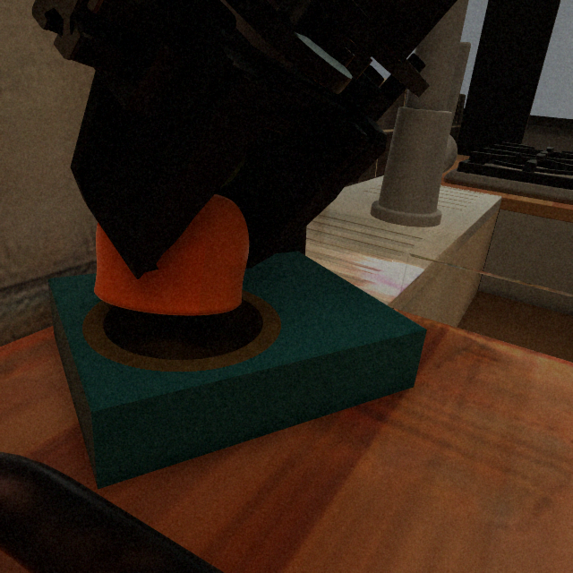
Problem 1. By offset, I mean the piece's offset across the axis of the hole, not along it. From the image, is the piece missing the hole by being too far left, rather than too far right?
Yes

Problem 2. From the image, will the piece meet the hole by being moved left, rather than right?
No

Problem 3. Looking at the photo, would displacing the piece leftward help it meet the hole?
No

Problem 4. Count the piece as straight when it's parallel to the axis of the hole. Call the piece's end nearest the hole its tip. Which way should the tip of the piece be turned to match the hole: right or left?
Right

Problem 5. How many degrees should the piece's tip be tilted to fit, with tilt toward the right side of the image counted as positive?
5.0°

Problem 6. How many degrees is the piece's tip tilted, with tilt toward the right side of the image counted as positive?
-5.0°

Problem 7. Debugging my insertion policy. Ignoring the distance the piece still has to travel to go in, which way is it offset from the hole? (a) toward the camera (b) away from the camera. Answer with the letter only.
a

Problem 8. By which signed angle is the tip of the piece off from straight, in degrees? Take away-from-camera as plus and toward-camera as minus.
-11.9°

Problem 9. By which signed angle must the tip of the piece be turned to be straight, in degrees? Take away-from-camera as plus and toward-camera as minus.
+11.9°

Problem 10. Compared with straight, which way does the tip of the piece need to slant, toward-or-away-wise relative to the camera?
Away from the camera
